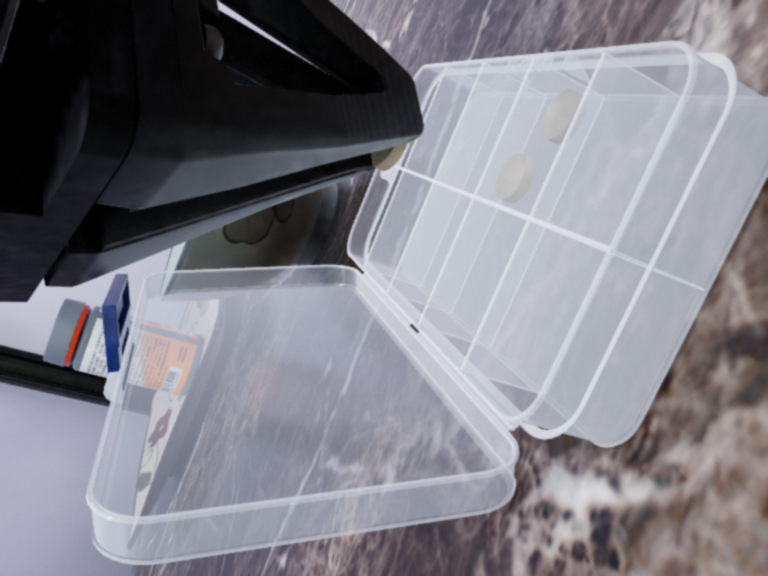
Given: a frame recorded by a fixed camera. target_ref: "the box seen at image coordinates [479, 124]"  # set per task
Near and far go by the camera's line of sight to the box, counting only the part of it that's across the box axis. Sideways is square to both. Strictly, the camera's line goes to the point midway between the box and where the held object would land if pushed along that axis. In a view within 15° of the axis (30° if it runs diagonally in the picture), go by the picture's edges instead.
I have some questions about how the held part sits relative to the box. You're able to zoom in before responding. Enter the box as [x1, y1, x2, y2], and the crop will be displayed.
[250, 0, 640, 390]
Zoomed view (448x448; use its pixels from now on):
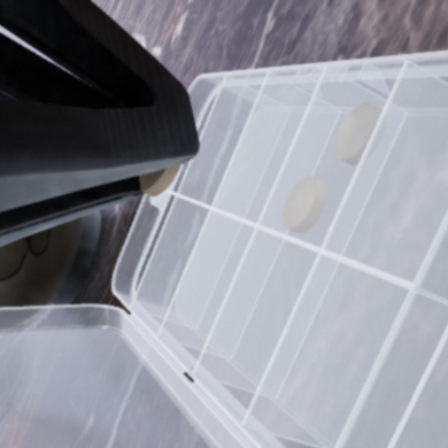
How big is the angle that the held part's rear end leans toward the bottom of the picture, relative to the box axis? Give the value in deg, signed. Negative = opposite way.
-7
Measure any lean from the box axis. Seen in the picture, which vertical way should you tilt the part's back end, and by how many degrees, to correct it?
Down, 7°
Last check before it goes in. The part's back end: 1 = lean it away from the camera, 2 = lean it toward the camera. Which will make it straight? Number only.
1
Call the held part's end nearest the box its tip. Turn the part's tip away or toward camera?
toward
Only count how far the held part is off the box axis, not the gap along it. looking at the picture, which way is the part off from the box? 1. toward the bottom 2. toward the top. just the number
1
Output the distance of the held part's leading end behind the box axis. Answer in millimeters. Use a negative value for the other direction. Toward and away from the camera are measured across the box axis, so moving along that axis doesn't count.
9.1
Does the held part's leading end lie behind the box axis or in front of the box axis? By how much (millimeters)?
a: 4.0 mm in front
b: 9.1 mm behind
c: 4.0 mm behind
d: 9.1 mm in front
b
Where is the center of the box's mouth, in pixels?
[263, 143]
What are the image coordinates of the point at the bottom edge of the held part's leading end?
[156, 198]
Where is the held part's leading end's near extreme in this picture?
[181, 180]
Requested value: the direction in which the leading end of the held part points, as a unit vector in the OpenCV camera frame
[0.79, 0.37, 0.49]
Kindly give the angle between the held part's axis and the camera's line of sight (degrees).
65°
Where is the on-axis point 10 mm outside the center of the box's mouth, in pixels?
[220, 123]
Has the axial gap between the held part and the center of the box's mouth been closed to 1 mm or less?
no
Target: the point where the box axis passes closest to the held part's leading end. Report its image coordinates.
[210, 118]
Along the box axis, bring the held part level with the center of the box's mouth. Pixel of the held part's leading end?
[220, 195]
